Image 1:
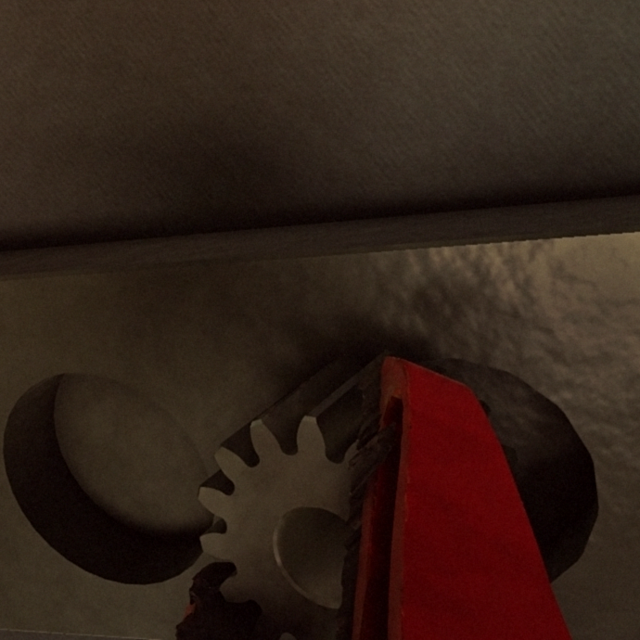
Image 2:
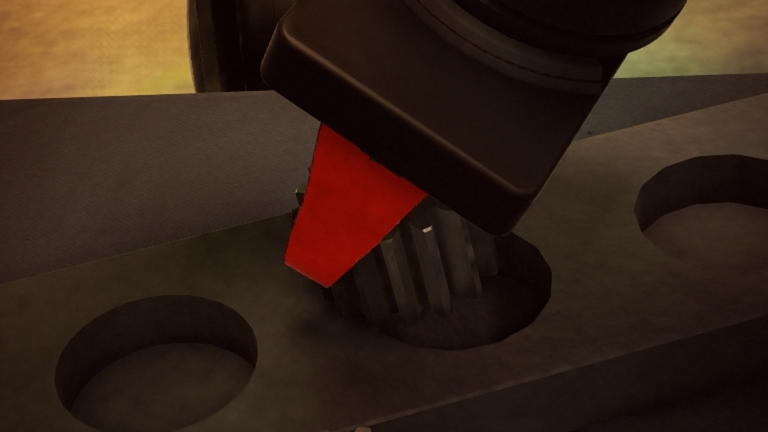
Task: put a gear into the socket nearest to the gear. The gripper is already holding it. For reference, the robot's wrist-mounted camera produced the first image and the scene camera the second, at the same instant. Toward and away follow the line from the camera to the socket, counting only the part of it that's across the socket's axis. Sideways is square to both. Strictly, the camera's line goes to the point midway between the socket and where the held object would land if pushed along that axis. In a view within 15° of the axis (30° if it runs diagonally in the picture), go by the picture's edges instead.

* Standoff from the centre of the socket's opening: 4 mm
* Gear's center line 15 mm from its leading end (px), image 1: (356, 519)

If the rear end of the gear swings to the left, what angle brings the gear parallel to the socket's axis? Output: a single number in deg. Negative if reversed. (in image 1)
-7

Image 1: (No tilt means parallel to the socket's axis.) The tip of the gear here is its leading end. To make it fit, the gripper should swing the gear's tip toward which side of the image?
Left
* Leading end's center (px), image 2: (410, 266)
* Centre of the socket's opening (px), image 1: (460, 484)
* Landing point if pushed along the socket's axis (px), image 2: (412, 279)
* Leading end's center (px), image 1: (399, 471)
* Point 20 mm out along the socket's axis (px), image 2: (448, 214)
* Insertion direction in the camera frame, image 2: [0.08, 0.79, 0.61]
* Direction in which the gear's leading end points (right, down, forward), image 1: [0.39, -0.28, 0.87]
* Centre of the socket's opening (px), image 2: (453, 283)
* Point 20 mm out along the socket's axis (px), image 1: (426, 557)
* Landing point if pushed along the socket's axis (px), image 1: (407, 458)
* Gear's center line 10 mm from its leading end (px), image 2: (402, 232)
